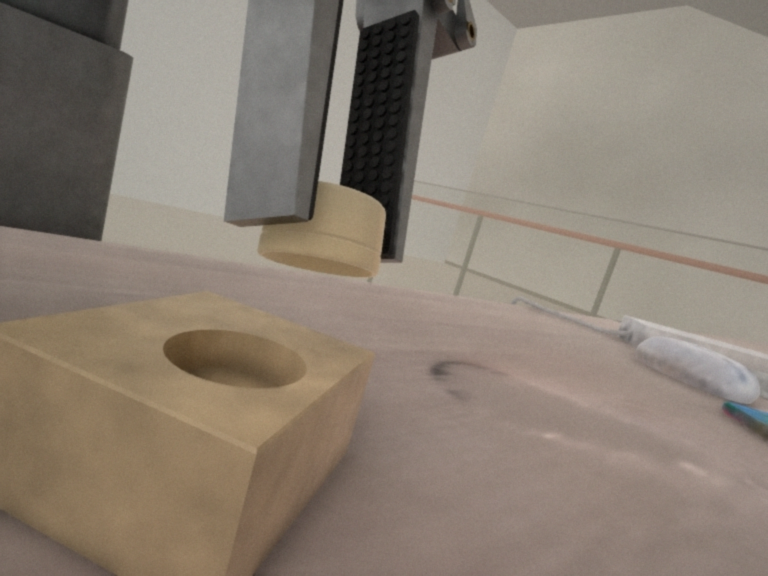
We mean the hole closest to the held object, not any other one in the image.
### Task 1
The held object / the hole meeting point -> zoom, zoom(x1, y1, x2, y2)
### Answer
zoom(50, 160, 390, 500)
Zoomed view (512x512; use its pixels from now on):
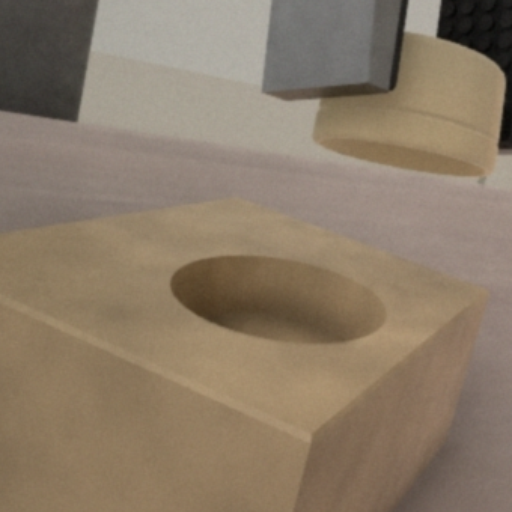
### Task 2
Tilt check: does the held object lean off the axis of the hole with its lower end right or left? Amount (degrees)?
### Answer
3° right
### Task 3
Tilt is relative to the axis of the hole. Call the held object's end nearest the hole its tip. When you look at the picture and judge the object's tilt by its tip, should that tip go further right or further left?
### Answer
The tip should go further left.
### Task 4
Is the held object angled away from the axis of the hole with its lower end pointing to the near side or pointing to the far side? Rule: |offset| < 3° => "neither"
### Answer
near side
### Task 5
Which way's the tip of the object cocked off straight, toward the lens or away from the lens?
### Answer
Toward
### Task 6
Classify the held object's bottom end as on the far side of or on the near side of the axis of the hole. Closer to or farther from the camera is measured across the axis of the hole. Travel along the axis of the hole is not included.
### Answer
far side
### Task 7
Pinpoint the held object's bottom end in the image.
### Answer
(404, 158)
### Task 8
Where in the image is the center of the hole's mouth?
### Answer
(284, 294)
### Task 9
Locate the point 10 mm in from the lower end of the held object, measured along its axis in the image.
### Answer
(414, 100)
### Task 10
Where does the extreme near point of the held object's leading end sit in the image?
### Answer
(411, 146)
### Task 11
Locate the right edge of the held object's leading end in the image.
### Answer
(492, 176)
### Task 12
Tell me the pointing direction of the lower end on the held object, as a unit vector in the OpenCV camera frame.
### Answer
[-0.16, 0.98, -0.11]
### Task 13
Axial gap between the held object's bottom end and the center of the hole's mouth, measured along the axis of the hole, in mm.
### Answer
22.3 mm
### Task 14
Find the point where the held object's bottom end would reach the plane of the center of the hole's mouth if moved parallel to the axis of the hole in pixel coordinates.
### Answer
(371, 283)
